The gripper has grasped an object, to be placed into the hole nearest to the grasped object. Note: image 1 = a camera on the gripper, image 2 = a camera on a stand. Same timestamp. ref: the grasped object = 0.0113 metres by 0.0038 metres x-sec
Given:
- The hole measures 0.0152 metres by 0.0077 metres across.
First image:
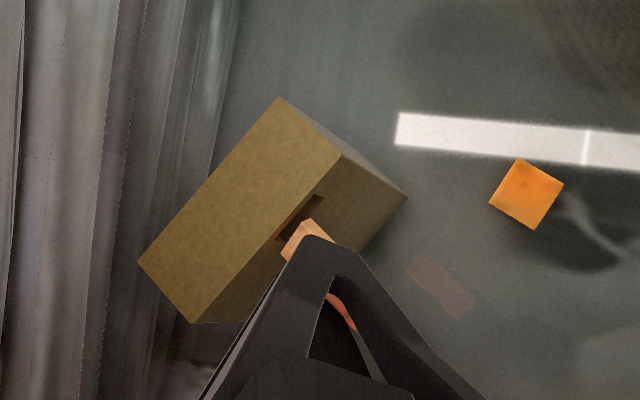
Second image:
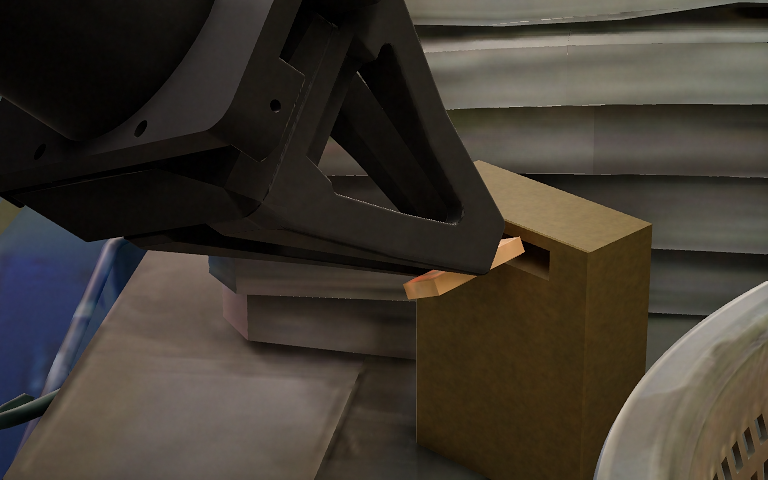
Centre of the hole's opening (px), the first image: [299, 218]
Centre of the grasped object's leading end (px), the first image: [295, 235]
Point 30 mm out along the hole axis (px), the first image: [384, 303]
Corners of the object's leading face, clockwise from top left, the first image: [301, 221], [310, 217], [288, 249], [280, 253]
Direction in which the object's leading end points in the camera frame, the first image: [-0.69, -0.67, 0.28]
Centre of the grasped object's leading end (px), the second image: [506, 246]
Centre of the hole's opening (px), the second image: [525, 256]
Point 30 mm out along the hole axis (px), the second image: [436, 295]
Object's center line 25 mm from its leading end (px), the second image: [431, 284]
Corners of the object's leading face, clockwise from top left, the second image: [488, 241], [519, 236], [524, 251], [493, 256]
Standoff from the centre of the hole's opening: 3.0 mm
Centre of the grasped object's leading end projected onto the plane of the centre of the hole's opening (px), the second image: [515, 243]
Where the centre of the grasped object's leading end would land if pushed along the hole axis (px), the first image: [287, 227]

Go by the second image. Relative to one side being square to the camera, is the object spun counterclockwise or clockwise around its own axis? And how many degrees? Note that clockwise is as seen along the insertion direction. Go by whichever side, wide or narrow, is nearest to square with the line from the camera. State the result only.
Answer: Clockwise, 12 degrees

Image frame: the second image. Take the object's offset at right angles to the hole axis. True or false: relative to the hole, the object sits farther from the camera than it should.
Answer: True

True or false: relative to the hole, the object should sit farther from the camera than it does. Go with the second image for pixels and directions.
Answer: False

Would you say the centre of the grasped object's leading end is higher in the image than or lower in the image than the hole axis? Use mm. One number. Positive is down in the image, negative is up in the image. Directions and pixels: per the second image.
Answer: -3.9

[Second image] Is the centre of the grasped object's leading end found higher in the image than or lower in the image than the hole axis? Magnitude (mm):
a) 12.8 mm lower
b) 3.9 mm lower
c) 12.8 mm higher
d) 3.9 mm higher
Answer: d

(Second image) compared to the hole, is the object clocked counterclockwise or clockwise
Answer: counterclockwise

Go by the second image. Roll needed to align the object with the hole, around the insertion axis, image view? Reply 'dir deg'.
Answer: cw 24

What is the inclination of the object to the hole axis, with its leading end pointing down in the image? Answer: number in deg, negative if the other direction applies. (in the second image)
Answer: -2

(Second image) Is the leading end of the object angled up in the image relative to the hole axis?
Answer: Yes

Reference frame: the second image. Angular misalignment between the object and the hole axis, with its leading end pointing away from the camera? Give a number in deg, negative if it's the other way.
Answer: -3

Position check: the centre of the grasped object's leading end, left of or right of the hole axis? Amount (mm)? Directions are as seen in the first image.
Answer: Left, 3.7 mm

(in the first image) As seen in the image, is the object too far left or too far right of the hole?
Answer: Too far left
